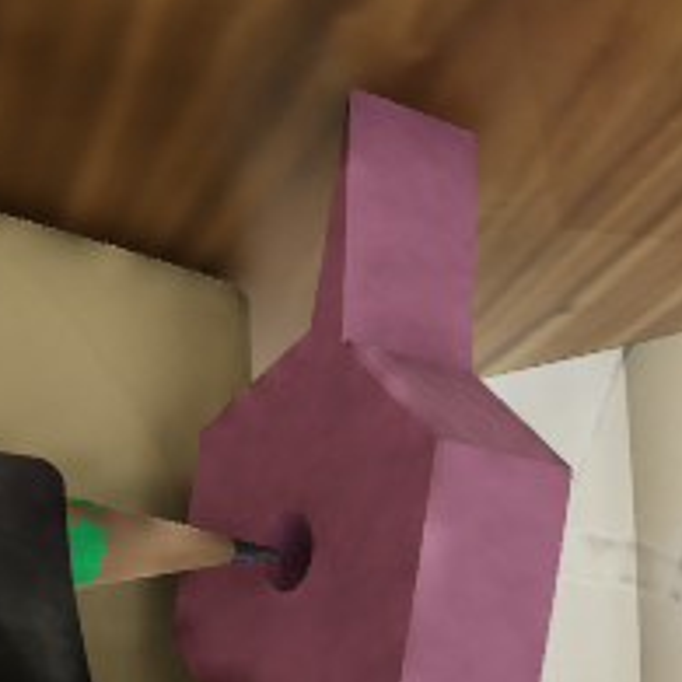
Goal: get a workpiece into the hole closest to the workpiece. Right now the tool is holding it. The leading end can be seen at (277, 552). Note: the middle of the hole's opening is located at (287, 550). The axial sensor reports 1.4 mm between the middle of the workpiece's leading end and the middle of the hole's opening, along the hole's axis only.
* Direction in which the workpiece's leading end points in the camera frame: [0.86, 0.02, 0.51]
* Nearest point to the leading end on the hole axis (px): (276, 549)
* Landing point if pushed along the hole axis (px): (289, 554)
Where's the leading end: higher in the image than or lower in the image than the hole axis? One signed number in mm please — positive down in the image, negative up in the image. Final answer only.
0.3
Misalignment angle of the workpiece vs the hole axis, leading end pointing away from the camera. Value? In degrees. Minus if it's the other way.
2
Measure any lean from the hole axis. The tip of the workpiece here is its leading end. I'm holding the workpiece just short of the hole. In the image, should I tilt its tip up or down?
Down
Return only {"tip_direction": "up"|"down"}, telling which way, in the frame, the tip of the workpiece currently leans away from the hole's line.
{"tip_direction": "up"}
